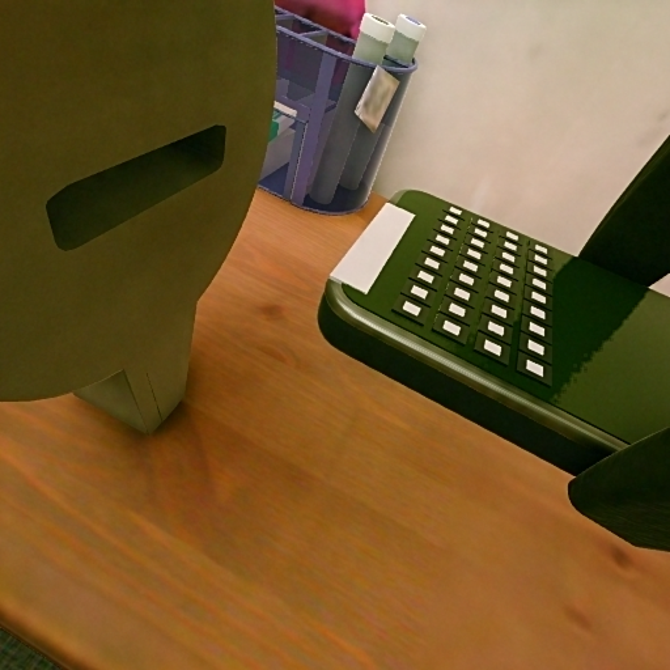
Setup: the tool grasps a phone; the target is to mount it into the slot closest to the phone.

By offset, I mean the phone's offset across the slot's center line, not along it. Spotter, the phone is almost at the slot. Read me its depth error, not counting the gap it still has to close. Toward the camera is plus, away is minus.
+2.4 mm

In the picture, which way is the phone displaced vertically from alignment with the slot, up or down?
Up

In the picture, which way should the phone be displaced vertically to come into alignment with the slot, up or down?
Down
